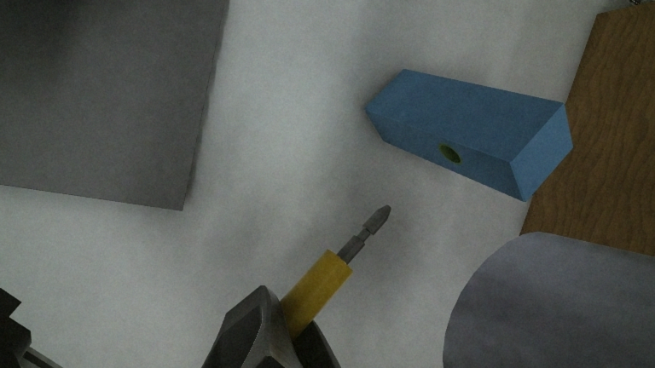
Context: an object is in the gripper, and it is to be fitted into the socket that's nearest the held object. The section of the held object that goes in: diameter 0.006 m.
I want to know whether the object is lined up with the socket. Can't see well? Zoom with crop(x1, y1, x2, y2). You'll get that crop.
crop(290, 130, 490, 330)
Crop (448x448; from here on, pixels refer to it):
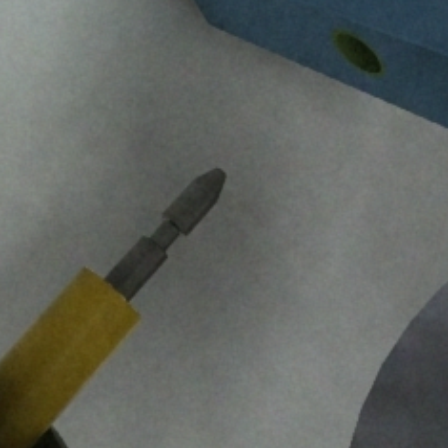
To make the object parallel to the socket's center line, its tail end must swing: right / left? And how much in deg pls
1° left
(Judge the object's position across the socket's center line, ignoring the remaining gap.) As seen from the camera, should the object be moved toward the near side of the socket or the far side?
near
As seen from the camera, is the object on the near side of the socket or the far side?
far
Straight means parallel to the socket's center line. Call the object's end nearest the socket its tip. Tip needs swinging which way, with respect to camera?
Toward the camera.
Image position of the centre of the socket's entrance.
[358, 53]
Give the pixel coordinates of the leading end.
[222, 171]
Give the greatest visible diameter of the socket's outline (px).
57
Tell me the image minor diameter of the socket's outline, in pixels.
22
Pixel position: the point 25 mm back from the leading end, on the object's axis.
[130, 274]
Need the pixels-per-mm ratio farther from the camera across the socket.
2.2
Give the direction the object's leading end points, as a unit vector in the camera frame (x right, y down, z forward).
[0.67, -0.71, 0.21]
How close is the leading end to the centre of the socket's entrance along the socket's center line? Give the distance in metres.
0.0315 m
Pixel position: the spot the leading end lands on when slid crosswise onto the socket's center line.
[241, 179]
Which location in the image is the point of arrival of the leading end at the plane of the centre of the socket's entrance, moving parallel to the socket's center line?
[334, 49]
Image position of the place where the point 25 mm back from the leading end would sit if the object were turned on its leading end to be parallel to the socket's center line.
[127, 272]
